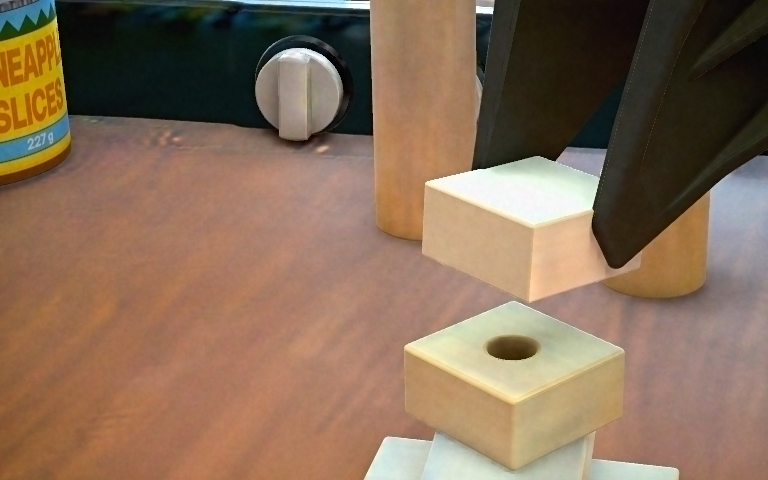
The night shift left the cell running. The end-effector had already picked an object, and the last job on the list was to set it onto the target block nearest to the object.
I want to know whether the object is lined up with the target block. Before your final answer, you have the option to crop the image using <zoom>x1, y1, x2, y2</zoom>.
<zoom>310, 80, 710, 480</zoom>
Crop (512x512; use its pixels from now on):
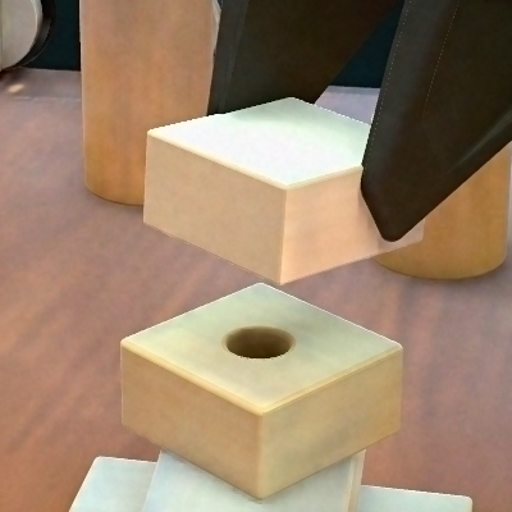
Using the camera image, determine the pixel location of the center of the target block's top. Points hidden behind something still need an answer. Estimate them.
(261, 341)
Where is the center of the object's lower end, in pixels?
(282, 232)
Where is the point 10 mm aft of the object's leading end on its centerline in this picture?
(286, 168)
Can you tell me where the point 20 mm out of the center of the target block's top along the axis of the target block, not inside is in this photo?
(262, 218)
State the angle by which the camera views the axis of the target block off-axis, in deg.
63°
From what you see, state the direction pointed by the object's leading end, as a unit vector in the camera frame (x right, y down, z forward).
[-0.03, 0.94, 0.35]
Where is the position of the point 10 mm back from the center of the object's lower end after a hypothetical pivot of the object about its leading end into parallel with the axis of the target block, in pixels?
(282, 169)
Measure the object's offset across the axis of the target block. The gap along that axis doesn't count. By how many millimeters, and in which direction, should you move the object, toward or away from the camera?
2.7 mm toward the camera
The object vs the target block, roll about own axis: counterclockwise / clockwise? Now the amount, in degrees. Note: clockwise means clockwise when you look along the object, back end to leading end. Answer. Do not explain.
Clockwise, 1°
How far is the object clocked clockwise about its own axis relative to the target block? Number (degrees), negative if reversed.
1
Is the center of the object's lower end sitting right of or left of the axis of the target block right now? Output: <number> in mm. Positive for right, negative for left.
2.9
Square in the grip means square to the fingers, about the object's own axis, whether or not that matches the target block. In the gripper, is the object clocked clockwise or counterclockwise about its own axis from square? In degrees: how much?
Clockwise, 2°
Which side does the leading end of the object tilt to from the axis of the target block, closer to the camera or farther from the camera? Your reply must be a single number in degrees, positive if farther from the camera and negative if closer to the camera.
-3
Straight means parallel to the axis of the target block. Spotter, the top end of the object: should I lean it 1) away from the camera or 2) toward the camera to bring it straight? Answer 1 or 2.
2
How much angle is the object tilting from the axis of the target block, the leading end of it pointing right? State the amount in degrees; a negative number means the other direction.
-3
